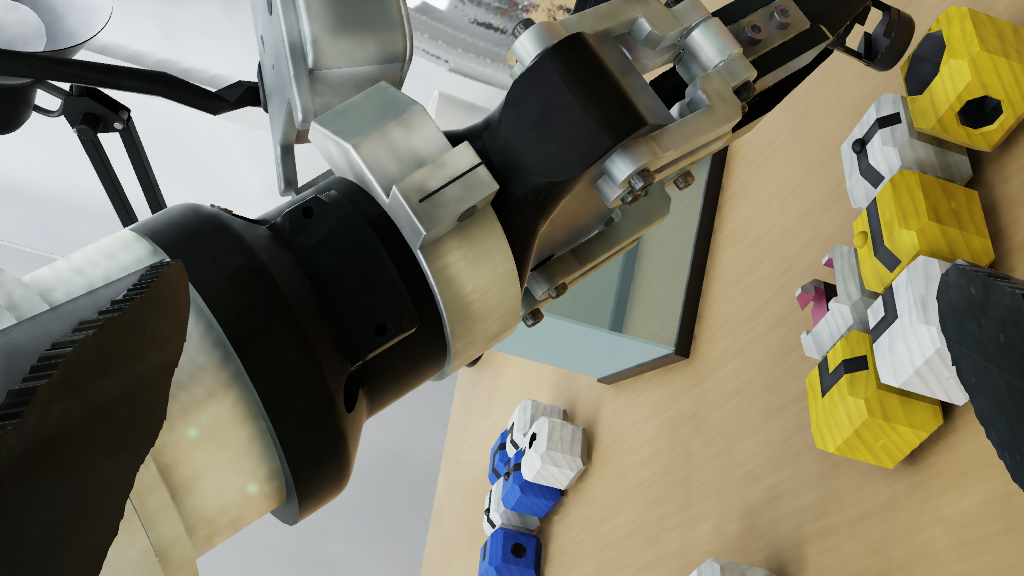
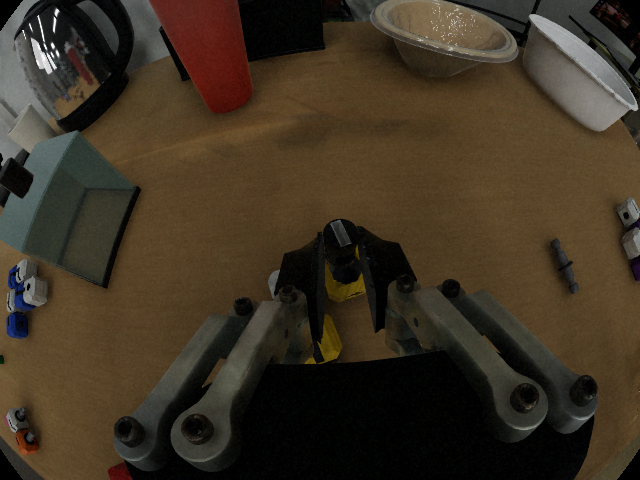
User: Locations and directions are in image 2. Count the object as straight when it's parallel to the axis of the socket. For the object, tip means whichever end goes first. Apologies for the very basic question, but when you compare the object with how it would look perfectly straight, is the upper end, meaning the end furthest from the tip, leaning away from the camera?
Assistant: Yes
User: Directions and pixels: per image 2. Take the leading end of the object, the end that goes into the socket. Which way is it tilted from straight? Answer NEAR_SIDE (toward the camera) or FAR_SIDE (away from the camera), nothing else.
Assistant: NEAR_SIDE
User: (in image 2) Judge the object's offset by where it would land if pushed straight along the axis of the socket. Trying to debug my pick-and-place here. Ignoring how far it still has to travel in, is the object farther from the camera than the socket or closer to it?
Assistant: Farther
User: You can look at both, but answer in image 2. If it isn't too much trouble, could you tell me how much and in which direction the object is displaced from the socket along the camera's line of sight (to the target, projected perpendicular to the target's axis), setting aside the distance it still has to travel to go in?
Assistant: 5 mm away from the camera
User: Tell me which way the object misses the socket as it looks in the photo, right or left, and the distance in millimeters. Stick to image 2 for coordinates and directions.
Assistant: Left, 4 millimeters
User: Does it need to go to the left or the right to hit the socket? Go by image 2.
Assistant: right
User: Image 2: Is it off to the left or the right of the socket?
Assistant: left
